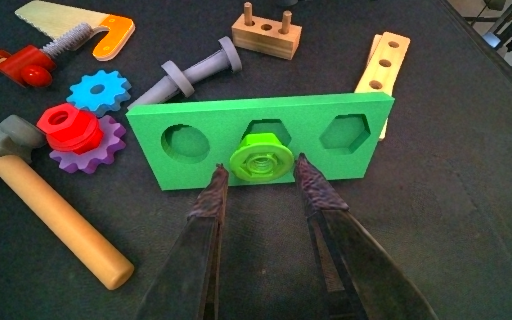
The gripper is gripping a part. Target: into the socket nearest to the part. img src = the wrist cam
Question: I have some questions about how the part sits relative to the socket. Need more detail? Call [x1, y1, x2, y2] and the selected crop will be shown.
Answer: [210, 70, 350, 210]
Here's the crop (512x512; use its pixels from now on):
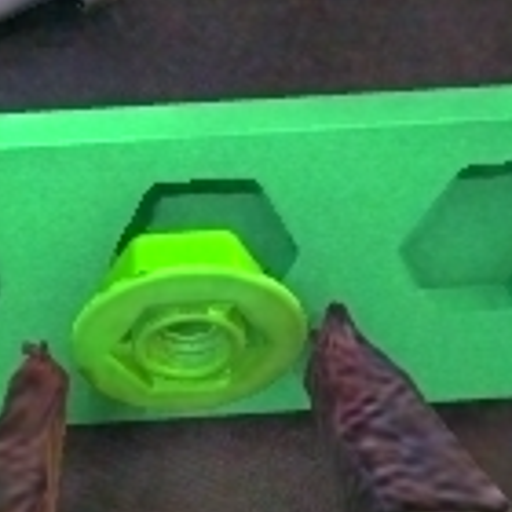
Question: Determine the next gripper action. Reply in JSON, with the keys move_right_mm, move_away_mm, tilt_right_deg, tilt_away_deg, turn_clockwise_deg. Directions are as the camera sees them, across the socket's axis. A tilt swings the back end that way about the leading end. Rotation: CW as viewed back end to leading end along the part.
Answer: {"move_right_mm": 4.0, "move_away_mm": 0.3, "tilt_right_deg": 1, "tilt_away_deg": -14, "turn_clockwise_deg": 0}
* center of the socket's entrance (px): (204,259)
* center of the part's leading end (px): (182,286)
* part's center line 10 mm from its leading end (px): (188,337)
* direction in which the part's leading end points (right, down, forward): [-0.07, -0.78, 0.62]
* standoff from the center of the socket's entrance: 7.6 mm
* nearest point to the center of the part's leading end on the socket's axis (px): (208,284)
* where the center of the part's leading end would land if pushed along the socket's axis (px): (179,261)
